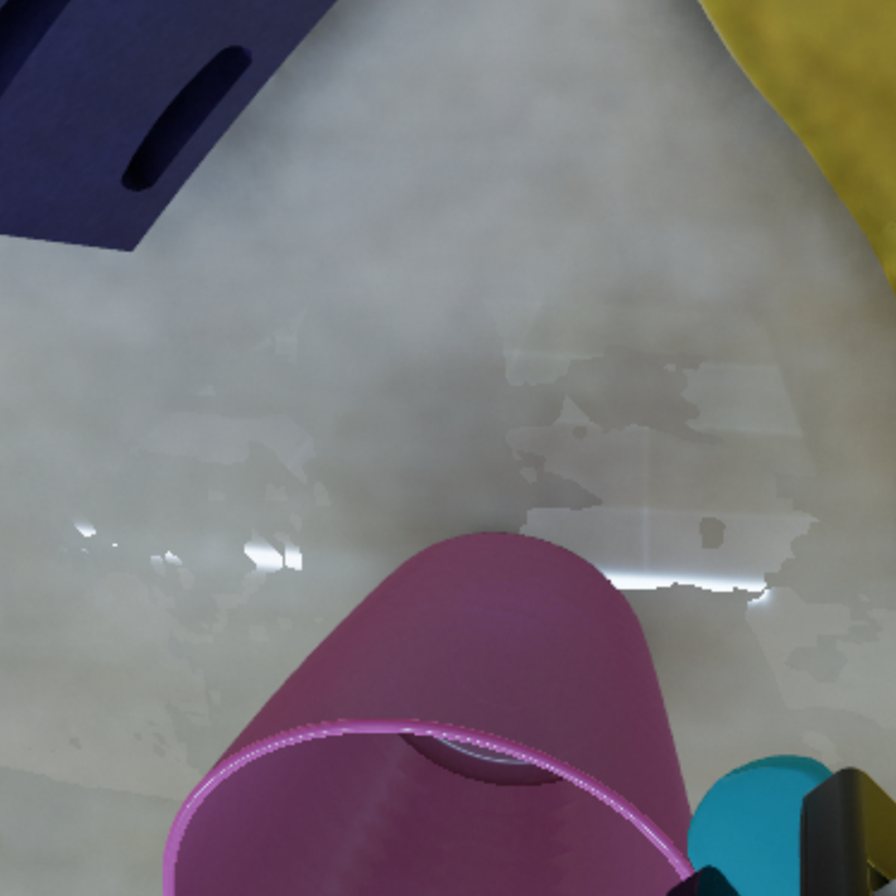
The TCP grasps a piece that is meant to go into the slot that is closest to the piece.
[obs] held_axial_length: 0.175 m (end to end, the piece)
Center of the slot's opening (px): [182, 118]
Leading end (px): [724, 775]
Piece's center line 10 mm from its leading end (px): [772, 838]
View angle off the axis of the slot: 55°
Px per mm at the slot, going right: 7.1
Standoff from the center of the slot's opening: 114.9 mm
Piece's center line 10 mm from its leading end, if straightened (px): [779, 831]
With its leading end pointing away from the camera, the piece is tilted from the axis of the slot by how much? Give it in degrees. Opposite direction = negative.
+8
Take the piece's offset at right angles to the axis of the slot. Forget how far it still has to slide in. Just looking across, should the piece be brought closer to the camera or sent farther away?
closer
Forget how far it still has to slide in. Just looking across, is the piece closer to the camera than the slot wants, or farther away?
farther away
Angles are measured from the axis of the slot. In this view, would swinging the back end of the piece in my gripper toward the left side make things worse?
Yes
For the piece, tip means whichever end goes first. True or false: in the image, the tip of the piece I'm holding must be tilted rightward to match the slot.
False
